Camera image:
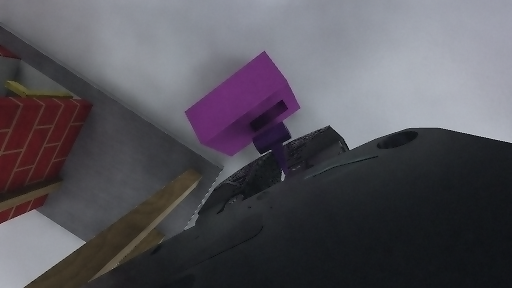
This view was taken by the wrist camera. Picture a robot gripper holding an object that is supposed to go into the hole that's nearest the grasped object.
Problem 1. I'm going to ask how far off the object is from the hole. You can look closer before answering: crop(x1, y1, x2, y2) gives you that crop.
crop(220, 70, 330, 180)
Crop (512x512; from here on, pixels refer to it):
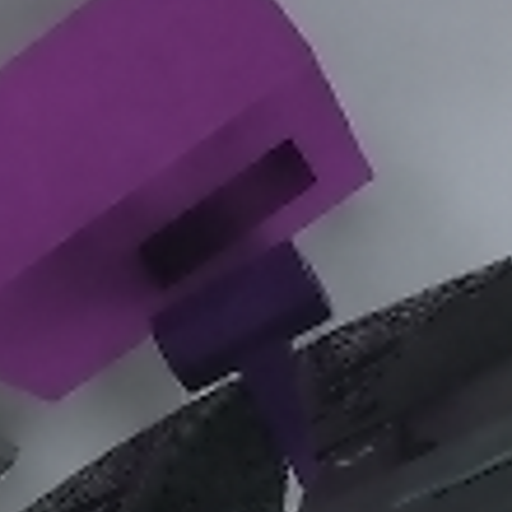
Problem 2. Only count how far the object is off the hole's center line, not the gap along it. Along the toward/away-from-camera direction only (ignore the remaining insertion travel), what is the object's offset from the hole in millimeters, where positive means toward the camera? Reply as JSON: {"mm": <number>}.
{"mm": -6.3}
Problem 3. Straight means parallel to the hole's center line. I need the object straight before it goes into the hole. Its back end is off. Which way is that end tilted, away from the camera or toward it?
Away from the camera.
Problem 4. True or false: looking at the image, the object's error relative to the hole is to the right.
False
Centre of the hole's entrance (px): [222, 219]
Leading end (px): [221, 278]
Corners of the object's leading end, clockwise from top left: [145, 318], [289, 236], [295, 238], [158, 317]
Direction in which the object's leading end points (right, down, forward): [-0.48, -0.87, 0.06]
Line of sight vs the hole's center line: 65°
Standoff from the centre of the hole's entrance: 4.9 mm
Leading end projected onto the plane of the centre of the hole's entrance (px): [204, 252]
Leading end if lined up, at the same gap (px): [239, 245]
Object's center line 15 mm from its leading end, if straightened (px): [273, 359]
